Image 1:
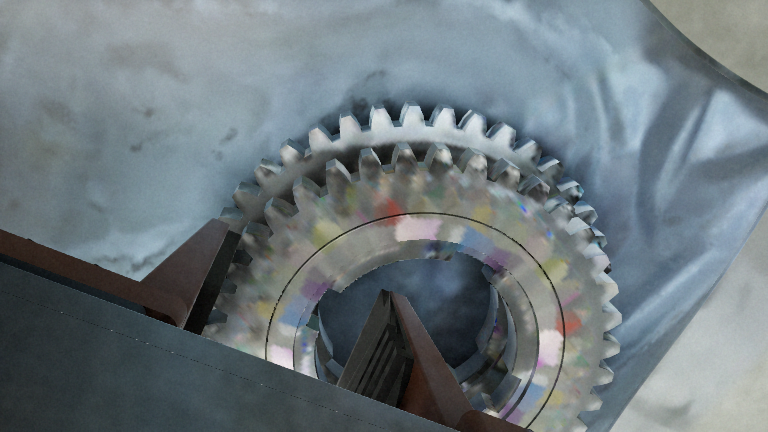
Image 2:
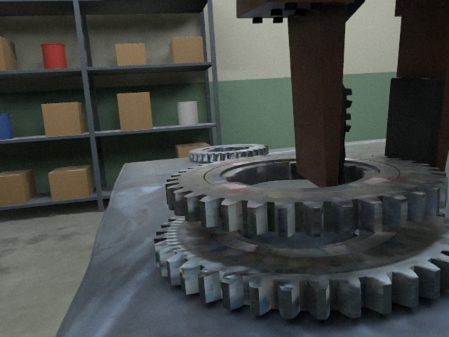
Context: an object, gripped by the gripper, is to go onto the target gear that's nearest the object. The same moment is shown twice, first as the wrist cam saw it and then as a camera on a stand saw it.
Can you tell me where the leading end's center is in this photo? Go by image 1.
(412, 335)
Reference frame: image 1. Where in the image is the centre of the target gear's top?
(409, 316)
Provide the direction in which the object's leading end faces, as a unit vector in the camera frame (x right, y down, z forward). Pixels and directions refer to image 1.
[-0.09, -0.31, 0.95]
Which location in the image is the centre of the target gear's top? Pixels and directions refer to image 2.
(298, 220)
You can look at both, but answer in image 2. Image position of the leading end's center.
(297, 195)
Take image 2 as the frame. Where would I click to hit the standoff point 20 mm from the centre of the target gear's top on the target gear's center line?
(296, 167)
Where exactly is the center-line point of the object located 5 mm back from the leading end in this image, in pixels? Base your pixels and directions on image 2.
(297, 182)
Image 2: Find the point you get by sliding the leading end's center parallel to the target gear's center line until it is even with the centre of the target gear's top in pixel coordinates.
(298, 220)
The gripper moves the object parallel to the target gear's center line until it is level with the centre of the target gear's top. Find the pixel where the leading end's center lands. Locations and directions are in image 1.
(407, 317)
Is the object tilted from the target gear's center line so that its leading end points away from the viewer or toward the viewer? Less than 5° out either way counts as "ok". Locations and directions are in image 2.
ok
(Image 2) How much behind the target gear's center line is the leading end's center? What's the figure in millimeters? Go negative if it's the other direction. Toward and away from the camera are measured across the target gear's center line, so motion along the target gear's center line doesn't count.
0.4
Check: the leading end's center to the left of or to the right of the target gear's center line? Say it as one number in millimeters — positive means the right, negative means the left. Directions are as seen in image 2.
0.0
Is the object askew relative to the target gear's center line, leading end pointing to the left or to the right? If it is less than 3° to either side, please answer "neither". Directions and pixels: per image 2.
neither
